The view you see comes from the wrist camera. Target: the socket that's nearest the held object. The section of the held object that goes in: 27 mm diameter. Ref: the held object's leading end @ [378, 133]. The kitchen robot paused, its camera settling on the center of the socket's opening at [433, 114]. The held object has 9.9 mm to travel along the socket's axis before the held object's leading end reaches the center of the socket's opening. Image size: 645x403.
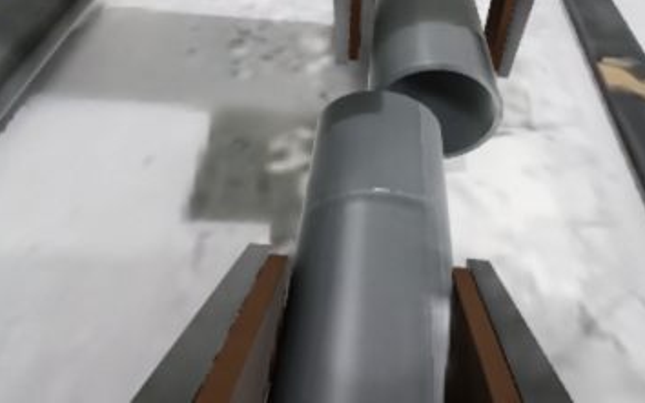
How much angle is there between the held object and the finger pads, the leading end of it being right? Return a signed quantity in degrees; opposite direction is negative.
0
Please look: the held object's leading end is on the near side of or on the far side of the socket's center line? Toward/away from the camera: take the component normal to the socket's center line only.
Near side
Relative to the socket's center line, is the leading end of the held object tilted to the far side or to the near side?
Near side
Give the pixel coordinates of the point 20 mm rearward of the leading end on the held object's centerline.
[372, 221]
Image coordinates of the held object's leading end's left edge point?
[317, 132]
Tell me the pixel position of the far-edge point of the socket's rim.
[432, 154]
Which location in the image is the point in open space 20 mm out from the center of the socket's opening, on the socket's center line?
[439, 186]
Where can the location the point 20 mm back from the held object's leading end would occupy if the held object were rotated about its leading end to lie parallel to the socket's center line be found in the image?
[374, 218]
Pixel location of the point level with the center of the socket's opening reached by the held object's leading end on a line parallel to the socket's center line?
[380, 100]
